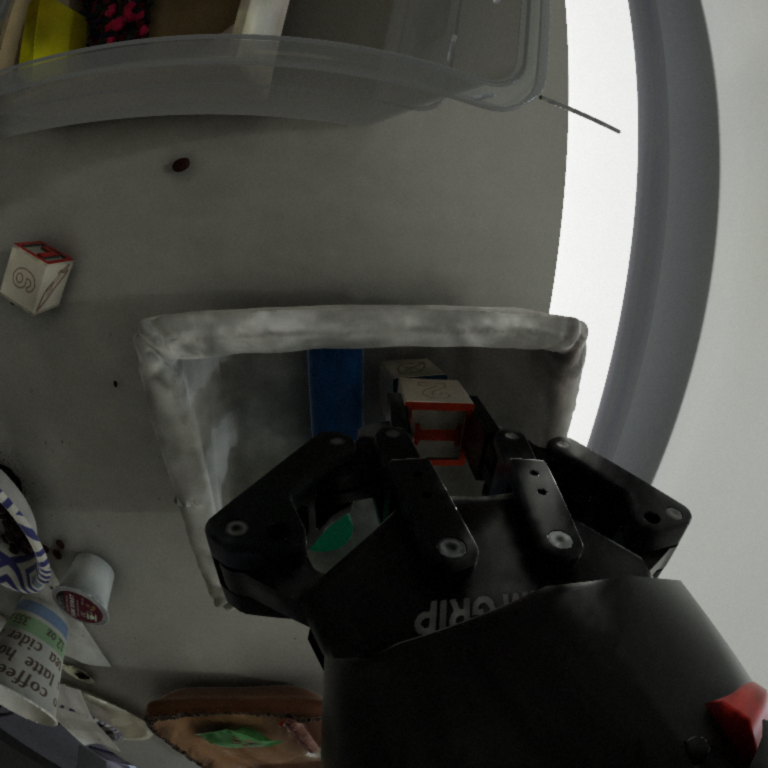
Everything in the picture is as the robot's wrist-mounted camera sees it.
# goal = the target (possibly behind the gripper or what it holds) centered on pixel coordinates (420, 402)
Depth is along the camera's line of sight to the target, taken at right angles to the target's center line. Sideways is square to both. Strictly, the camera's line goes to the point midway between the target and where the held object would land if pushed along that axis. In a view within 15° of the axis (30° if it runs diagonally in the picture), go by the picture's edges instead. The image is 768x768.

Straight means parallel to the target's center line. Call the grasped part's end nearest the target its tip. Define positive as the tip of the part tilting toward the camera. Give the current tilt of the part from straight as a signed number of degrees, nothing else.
-8
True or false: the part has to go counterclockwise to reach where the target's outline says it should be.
True.
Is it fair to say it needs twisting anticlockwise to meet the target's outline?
Yes
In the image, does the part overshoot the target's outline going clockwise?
Yes.
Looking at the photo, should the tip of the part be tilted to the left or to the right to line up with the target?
To the left.
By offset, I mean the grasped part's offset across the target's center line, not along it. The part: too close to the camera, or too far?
Too close
